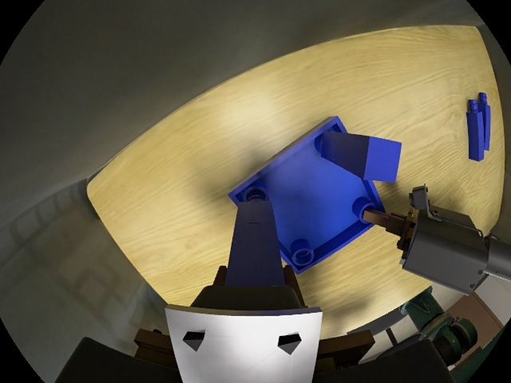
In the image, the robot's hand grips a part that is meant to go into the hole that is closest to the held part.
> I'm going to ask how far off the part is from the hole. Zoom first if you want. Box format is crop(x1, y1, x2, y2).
crop(220, 140, 340, 260)
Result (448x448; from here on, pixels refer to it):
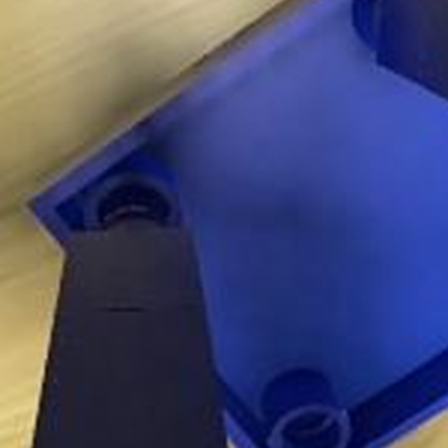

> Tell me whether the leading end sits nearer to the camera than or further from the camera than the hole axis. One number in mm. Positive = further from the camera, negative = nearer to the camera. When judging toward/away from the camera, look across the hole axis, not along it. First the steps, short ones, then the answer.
Leading end at [134, 239], hole at [133, 219]
Gap along the axis ≈ 29.6 mm
Pushed straight in, it lands at [135, 203]
Its miss has a component of 15.6 px nearer to the camera
Scale that way ≈ 2.95 px/mm
Offset = 15.6 / 2.95 = 5.3 mm
So: -5.3

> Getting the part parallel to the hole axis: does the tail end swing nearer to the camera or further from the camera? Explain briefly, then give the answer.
If it were straight, the part would be seen about 22° from end-on
It's seen about 26° from end-on
Its tail end leans 26 - 22 = 4° further from the camera, so its leading end points nearer to the camera
So: nearer
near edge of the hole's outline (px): [135, 182]
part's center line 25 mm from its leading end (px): [134, 283]
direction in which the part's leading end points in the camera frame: [0.00, -0.38, 0.92]
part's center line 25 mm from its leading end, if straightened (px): [132, 277]
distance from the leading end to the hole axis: 5.3 mm
